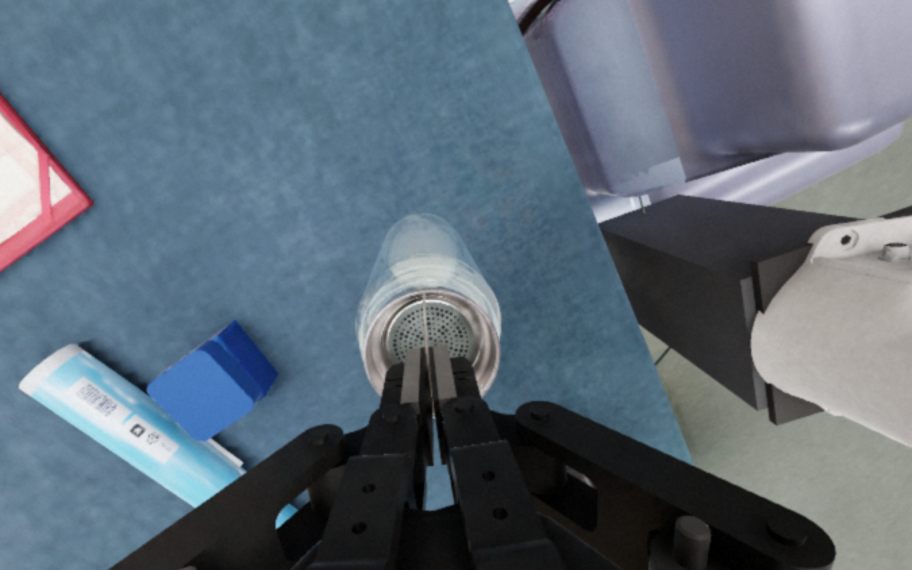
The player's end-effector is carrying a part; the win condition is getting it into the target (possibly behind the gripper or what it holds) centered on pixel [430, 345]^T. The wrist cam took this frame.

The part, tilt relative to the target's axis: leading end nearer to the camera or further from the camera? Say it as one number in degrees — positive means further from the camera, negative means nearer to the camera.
5
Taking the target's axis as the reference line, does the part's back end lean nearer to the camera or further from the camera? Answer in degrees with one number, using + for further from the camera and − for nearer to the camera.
-5
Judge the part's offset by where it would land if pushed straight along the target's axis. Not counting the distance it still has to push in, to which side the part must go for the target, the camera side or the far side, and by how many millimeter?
To the far side, 3.0 mm.
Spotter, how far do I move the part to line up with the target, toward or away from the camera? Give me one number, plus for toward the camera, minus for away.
-3.0 mm
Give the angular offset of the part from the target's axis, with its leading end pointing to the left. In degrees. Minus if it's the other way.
-1
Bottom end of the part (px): (431, 343)
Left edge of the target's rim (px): (367, 352)
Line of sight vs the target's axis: 24°
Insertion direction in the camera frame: [-0.03, -0.32, 0.95]
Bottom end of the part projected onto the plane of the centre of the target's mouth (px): (430, 339)
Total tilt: 5°
